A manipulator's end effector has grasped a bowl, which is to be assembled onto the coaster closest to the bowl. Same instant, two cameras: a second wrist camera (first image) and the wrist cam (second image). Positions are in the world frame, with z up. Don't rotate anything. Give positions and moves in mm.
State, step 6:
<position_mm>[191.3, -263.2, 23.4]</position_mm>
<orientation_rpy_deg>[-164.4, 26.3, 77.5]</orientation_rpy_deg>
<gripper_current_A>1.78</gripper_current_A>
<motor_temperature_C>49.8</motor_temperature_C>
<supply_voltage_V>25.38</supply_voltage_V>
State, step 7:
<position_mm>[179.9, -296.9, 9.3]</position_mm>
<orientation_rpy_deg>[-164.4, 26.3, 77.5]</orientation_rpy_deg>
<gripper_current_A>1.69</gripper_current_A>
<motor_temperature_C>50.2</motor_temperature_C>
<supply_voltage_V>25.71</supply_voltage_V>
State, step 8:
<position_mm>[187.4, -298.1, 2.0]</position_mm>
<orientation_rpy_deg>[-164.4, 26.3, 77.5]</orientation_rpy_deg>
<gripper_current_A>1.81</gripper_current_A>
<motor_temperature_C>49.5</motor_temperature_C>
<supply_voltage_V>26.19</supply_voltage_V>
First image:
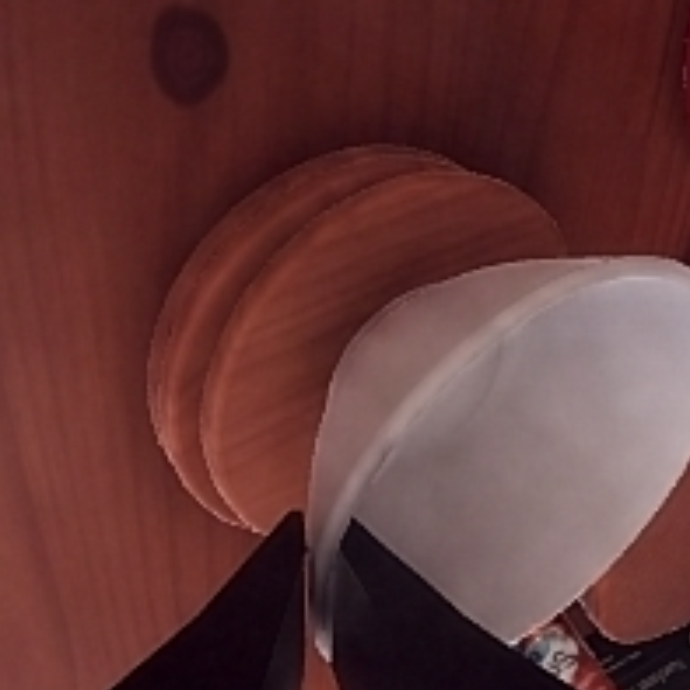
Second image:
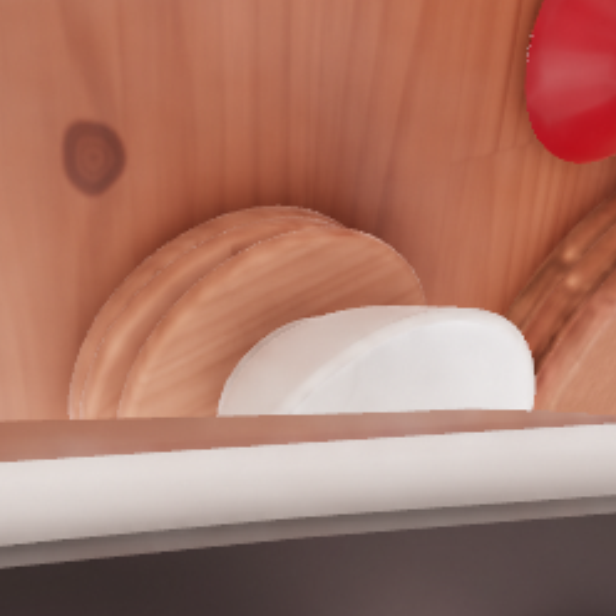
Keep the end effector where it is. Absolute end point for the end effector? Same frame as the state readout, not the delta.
[187.4, -298.1, 2.0]
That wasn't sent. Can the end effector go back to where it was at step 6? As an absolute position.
[191.3, -263.2, 23.4]
